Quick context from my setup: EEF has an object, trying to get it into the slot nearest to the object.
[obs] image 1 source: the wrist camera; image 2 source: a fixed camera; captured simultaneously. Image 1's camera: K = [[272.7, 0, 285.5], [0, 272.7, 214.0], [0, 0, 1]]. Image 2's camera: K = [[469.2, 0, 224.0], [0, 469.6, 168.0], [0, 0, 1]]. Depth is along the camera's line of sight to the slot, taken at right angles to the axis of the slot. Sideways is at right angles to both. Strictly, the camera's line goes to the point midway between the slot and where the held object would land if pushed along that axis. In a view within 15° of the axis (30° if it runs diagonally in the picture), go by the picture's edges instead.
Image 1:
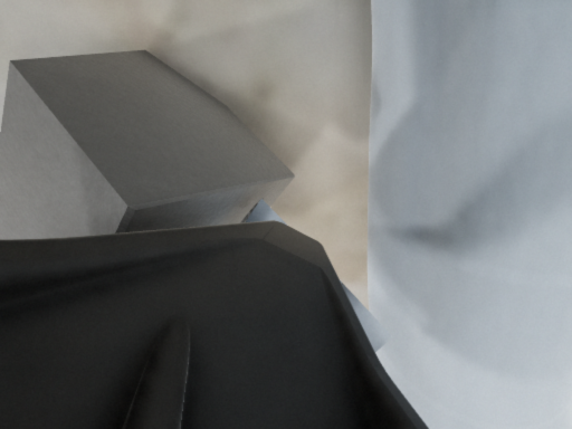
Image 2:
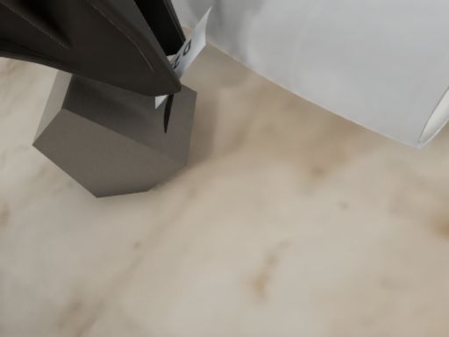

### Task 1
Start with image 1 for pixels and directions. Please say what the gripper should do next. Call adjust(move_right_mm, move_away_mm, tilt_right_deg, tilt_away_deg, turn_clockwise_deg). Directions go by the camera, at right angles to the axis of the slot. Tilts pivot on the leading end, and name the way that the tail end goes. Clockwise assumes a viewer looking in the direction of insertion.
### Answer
adjust(0.5, 8.3, 3, 6, 0)
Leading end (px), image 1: (240,226)
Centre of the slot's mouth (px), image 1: (241,224)
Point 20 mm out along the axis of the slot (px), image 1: (293,282)
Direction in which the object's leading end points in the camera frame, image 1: [-0.63, -0.72, 0.29]
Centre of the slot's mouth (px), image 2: (167,111)
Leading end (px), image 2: (156,89)
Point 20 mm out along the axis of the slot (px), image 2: (198,85)
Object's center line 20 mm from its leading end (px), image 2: (181,57)
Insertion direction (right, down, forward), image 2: [-0.61, 0.36, 0.71]
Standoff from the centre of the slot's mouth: 2.5 mm
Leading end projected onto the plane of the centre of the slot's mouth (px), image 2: (153,93)
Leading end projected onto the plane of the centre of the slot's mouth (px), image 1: (233,218)
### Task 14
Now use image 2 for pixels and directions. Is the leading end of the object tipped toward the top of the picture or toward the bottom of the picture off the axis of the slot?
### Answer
Down
